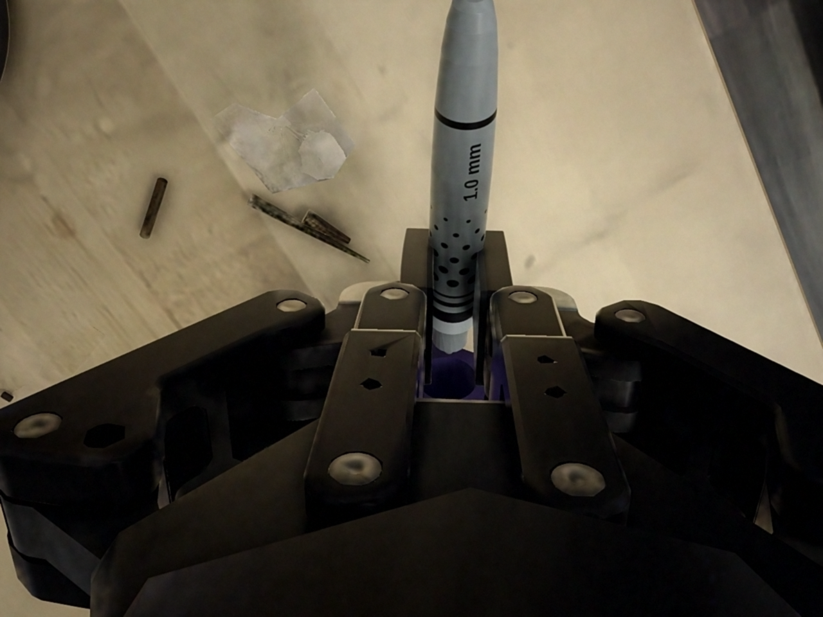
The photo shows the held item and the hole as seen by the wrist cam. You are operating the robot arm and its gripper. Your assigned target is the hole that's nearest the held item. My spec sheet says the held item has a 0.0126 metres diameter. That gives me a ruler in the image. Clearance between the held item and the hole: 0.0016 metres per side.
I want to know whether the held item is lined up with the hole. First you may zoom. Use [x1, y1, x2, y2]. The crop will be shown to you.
[330, 190, 620, 480]
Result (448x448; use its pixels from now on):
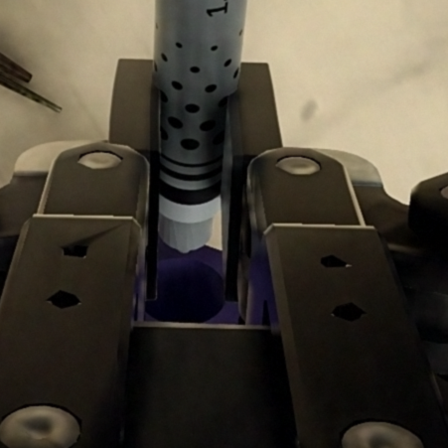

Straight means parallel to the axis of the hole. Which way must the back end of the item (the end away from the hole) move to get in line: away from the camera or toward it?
Away from the camera

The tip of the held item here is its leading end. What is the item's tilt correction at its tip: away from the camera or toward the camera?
The tip needs 11° toward the camera.

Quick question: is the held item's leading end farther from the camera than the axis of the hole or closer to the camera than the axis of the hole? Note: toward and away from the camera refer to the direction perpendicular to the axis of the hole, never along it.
Farther

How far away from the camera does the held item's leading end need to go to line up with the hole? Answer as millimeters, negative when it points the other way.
-8

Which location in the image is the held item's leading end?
(183, 249)

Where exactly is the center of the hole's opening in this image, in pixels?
(181, 290)

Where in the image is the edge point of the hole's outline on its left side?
(135, 287)

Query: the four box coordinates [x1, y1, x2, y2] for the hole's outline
[135, 257, 226, 325]

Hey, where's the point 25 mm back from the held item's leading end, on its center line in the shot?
(189, 160)

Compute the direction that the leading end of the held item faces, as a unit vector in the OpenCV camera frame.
[0.00, 0.61, 0.79]

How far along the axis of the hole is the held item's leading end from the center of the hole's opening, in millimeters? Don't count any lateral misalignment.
2 mm

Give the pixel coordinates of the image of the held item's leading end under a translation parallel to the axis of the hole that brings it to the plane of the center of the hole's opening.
(183, 258)

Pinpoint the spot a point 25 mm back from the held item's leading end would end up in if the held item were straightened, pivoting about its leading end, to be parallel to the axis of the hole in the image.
(190, 139)
